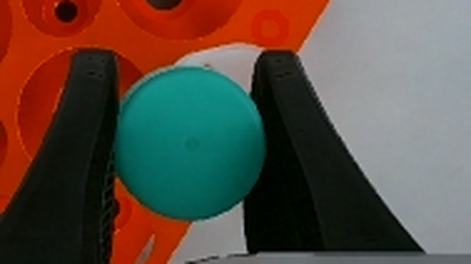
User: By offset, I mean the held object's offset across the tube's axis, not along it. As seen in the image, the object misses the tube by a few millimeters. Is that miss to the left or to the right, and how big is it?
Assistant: To the left, 10.3 mm

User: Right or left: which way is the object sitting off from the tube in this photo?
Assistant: left

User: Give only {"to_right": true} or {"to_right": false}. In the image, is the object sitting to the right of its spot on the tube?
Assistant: {"to_right": false}

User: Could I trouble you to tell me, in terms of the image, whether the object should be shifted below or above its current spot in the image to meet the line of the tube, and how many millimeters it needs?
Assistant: Above, 5.7 mm

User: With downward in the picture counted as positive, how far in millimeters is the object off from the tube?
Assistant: +5.7 mm

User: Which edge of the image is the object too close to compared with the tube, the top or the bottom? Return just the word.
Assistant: bottom
